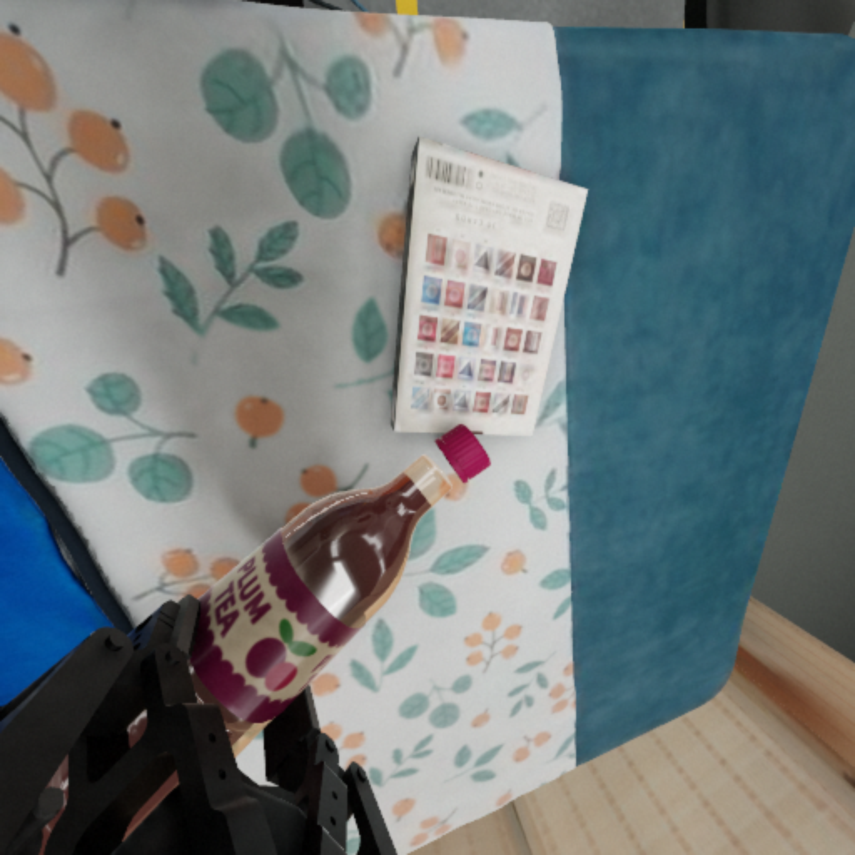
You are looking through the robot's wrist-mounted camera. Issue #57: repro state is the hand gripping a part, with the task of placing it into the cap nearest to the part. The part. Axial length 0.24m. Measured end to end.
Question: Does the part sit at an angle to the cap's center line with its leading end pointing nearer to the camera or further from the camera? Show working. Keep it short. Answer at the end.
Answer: If it were straight, the part would be seen about 92° from end-on
It's seen about 79° from end-on
Its rear end leans 92 - 79 = 13° nearer to the camera, so its leading end points further from the camera
=> further
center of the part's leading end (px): (437, 471)
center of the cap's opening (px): (449, 462)
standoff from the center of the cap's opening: 8.6 mm
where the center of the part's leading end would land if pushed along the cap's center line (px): (449, 462)
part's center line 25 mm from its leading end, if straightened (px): (401, 496)
